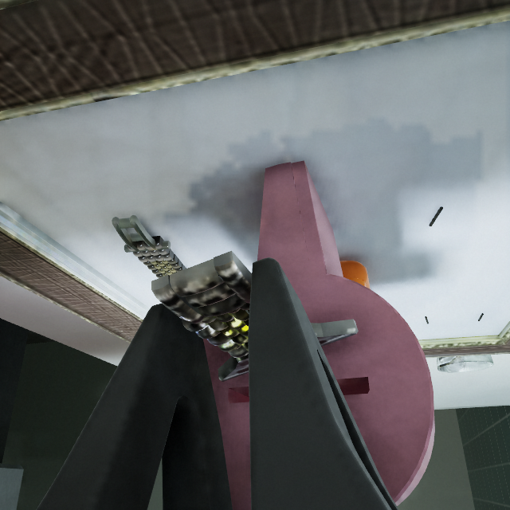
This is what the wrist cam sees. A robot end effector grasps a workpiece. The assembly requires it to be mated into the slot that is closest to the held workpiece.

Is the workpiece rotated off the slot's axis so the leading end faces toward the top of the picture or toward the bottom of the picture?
down
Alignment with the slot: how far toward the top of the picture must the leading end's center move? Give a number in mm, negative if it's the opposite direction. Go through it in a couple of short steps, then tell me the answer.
Leading end at (285, 353), slot at (295, 390)
Gap along the axis ≈ 11.5 mm
Pushed straight in, it lands at (299, 365)
Its miss has a component of 25.1 px toward the top of the picture
Scale that way ≈ 4.45 px/mm
Offset = 25.1 / 4.45 = 5.6 mm
=> -5.6
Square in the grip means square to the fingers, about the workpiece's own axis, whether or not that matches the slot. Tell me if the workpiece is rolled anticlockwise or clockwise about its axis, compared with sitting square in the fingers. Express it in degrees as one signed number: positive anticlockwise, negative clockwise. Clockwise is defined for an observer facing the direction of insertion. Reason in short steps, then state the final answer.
Across its leading end, its midline runs from (222, 376) to (356, 327)
Square in the fingers, that would run from (221, 375) to (357, 328)
So it's rolled about 1° anticlockwise
=> 1
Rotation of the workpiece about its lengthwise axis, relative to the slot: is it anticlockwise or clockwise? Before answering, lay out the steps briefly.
Across its leading end, its midline runs from (222, 376) to (356, 327)
Matched to the slot, that would run from (221, 363) to (359, 341)
So it's rolled about 11° anticlockwise
=> anticlockwise
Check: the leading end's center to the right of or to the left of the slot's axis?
right
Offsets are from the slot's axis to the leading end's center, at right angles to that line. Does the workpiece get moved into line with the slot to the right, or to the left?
left
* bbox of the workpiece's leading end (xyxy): [221, 321, 359, 382]
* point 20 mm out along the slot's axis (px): (268, 373)
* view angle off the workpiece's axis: 31°
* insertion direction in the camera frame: [0.33, 0.41, 0.85]
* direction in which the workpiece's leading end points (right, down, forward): [0.48, 0.44, 0.76]
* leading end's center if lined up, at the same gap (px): (281, 381)
